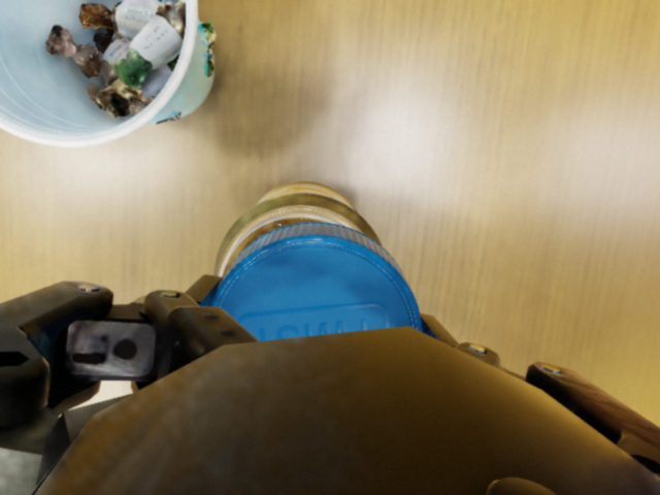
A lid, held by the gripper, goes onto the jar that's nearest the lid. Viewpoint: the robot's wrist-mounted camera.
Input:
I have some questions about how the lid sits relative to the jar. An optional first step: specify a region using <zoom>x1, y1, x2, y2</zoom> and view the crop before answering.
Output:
<zoom>110, 125, 480, 495</zoom>
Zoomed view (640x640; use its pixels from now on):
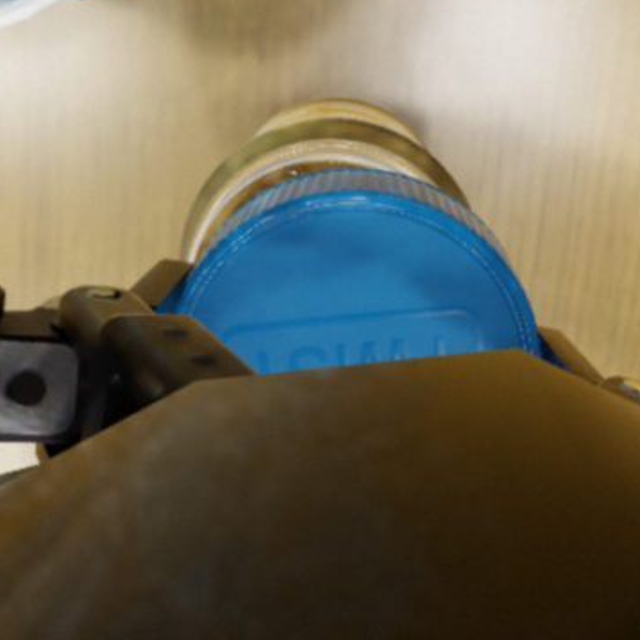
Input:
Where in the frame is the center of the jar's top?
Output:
[329, 296]
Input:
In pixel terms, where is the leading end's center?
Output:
[354, 336]
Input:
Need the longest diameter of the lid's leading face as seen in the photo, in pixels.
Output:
343
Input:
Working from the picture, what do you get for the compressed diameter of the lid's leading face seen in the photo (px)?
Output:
319
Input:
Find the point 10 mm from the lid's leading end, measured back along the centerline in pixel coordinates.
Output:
[354, 355]
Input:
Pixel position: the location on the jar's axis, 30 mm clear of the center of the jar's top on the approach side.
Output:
[326, 342]
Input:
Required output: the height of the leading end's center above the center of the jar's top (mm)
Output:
9.7
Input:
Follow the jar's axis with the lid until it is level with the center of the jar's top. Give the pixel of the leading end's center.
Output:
[354, 321]
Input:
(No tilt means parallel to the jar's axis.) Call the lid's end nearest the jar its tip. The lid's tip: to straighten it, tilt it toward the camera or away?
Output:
Away, by 3°.
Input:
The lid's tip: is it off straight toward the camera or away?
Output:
Toward, by 3°.
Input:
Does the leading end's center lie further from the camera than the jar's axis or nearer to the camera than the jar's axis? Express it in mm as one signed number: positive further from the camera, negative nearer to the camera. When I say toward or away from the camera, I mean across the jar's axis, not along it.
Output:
5.7
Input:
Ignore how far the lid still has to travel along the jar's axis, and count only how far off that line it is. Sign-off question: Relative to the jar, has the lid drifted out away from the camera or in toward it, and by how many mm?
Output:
Out away from the camera, 5.7 mm
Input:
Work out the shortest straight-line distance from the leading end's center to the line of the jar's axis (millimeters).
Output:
7.9
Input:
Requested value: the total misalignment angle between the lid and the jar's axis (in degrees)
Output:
3
